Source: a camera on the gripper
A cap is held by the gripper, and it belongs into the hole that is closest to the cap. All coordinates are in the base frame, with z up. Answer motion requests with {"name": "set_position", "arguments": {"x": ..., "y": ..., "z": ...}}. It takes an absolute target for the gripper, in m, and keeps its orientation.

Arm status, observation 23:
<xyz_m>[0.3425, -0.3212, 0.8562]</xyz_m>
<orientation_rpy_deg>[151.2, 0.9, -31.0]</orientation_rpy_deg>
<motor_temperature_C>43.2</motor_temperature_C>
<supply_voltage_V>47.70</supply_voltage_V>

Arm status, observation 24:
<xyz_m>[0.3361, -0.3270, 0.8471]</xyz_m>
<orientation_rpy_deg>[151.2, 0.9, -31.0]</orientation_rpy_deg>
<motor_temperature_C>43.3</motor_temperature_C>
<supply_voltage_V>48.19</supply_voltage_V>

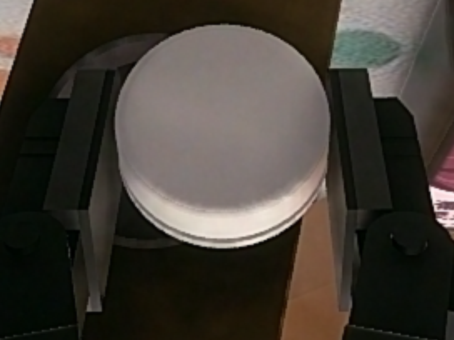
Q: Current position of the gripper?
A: [0.3361, -0.3270, 0.8471]
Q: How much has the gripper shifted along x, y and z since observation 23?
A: [-0.0064, -0.0058, -0.0091]
